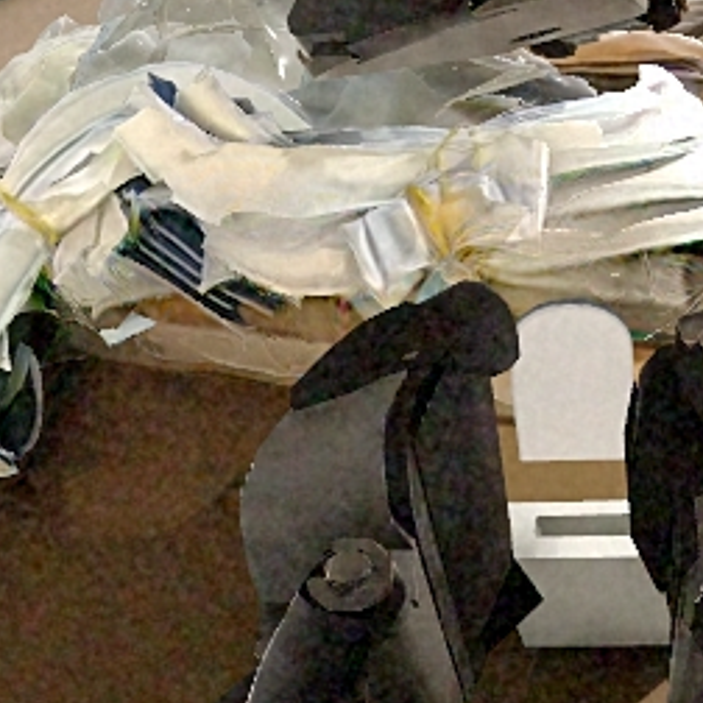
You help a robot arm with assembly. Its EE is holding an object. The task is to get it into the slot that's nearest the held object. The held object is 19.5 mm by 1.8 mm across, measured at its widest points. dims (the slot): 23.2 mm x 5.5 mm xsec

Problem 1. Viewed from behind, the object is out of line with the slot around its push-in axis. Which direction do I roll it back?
Clockwise
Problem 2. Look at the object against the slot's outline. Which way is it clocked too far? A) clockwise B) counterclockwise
B
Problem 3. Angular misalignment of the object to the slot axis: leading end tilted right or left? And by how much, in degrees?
Left, 4.5°
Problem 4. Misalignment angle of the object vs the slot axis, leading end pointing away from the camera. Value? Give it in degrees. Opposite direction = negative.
6.5
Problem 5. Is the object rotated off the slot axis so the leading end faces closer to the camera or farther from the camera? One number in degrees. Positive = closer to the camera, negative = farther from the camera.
-6.5
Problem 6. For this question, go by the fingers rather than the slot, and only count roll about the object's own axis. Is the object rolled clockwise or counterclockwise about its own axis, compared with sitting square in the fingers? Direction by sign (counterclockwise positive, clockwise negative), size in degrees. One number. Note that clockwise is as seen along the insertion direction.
0.2
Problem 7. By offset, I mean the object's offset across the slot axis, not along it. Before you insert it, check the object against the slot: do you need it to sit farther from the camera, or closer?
Farther
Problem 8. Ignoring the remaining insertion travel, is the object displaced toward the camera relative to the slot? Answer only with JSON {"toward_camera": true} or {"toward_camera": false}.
{"toward_camera": true}
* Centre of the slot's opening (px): (591, 525)
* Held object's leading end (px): (576, 456)
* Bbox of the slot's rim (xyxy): [533, 512, 648, 537]
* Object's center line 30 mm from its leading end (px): (570, 336)
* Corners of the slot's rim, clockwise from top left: (535, 515), (648, 512), (648, 535), (533, 537)
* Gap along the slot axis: 28 mm
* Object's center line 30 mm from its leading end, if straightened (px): (552, 323)
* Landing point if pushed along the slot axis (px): (594, 548)
